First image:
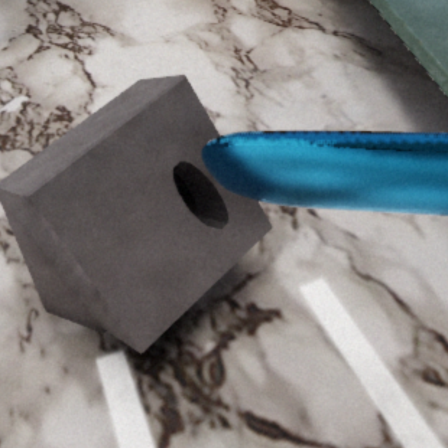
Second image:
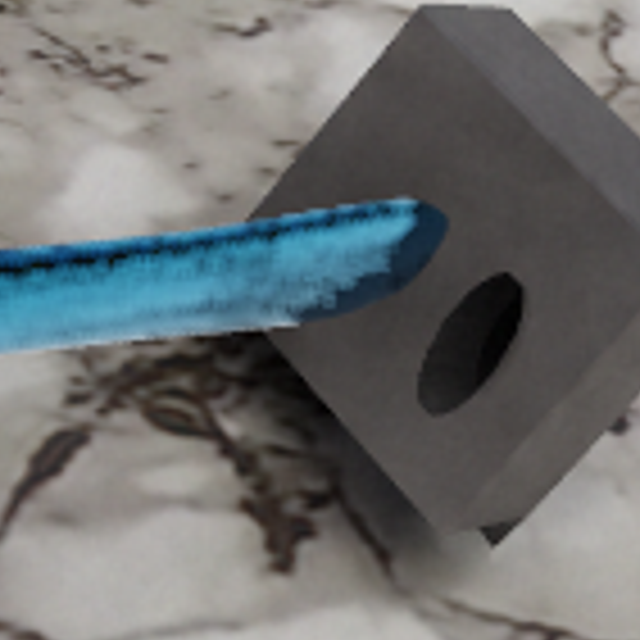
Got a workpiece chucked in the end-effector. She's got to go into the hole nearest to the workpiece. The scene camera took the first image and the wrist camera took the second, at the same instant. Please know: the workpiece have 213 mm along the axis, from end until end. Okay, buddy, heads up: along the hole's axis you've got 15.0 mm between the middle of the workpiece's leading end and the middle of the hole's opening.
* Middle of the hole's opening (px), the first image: [201, 196]
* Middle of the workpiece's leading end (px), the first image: [210, 167]
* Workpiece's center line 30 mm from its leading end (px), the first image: [369, 184]
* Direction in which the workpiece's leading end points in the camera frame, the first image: [-0.55, -0.06, 0.83]
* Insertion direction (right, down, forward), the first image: [-0.54, -0.07, 0.84]
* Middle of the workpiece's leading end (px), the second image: [429, 250]
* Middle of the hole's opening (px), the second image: [469, 344]
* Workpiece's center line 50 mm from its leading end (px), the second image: [74, 288]
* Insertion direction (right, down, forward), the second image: [0.65, 0.04, 0.76]
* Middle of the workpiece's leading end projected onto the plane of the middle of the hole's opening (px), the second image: [515, 242]
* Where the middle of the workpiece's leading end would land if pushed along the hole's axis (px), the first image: [160, 161]

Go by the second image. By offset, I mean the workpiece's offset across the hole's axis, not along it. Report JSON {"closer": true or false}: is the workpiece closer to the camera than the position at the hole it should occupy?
{"closer": true}

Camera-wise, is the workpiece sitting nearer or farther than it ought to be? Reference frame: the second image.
nearer

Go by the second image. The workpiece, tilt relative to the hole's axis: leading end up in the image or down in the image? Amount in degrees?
Up, 0.6°

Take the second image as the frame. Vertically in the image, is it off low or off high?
High

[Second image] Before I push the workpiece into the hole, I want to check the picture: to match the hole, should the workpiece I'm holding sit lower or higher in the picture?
lower

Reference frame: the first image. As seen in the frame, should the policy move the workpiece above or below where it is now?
Below

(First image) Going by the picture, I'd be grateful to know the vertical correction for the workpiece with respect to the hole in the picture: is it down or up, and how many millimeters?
Down, 5 mm
